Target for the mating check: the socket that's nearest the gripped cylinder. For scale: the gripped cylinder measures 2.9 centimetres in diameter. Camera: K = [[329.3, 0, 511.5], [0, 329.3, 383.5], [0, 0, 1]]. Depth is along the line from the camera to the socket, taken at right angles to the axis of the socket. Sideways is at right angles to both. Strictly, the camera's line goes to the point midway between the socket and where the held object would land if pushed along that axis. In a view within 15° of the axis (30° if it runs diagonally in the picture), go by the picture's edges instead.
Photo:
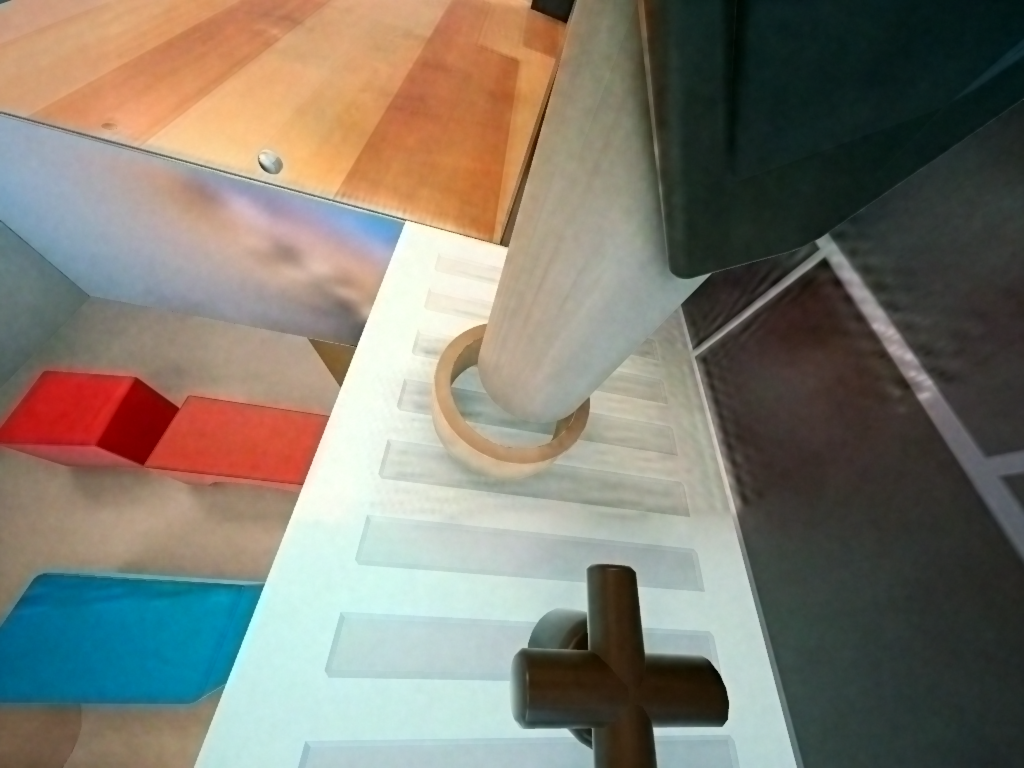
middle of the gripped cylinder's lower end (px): [534, 370]
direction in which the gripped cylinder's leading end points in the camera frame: [-0.24, 0.47, 0.85]
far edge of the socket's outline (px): [541, 342]
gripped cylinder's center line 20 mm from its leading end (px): [562, 320]
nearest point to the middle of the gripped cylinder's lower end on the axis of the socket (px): [518, 381]

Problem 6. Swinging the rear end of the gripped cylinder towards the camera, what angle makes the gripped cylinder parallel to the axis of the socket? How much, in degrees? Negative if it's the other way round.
-1
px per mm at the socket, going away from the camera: 3.3
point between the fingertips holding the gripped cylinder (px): [705, 170]
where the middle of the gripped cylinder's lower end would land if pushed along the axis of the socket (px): [531, 373]
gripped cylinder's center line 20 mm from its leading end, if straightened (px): [563, 319]

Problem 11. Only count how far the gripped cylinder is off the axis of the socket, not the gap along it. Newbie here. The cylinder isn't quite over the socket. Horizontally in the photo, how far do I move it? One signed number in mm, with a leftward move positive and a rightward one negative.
+2.0 mm

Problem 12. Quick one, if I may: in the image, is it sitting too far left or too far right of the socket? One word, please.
right
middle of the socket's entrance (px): [516, 384]

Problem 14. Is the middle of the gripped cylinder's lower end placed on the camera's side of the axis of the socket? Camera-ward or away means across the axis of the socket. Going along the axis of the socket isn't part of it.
no

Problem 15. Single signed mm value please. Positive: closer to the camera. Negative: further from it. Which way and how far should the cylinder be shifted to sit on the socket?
5.4
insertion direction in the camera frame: [-0.25, 0.48, 0.84]
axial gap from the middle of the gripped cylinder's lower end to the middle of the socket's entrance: 1.9 mm
